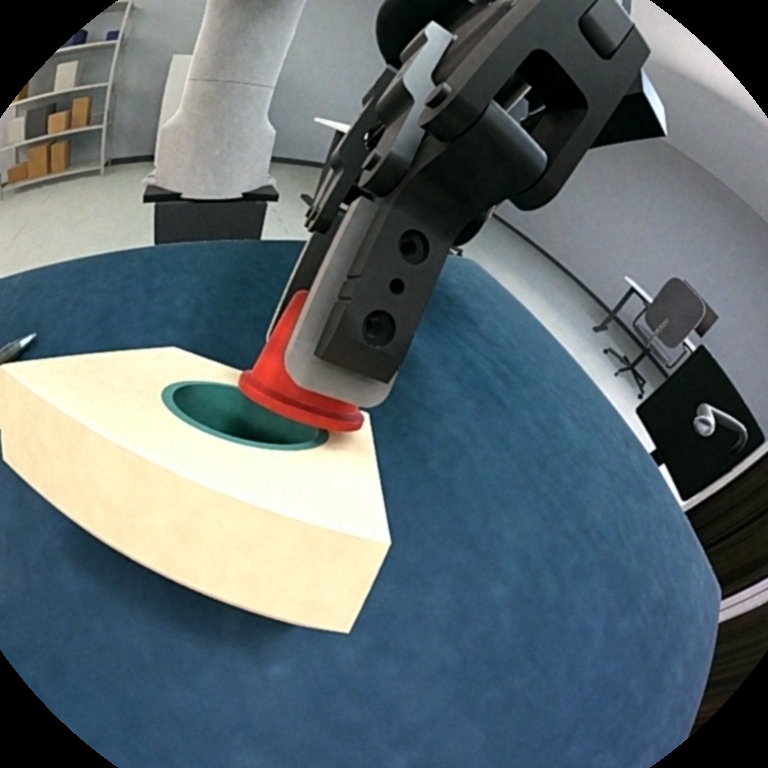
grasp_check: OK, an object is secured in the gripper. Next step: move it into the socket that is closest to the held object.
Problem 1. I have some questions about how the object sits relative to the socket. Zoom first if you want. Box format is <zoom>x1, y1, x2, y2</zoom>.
<zoom>80, 210, 500, 630</zoom>
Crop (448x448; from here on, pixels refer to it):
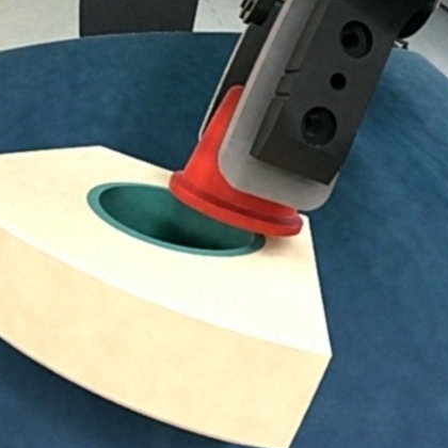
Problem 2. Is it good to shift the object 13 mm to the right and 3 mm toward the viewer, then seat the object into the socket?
Not yet. That move goes the wrong way. Swing the object's rear end 3.1° to the left, pivoting on its leading end. Move the object 13 mm to the left and 3 mm toward the viewer. Then guide it straight in.
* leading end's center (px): (234, 206)
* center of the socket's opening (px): (177, 213)
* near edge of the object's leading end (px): (236, 226)
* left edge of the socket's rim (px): (103, 190)
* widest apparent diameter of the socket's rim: 161 px
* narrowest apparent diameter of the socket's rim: 51 px
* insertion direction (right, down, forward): [-0.32, 0.94, 0.10]
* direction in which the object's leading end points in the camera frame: [-0.37, 0.93, 0.07]
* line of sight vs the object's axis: 77.4°
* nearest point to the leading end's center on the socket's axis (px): (182, 194)
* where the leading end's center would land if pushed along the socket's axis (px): (229, 224)
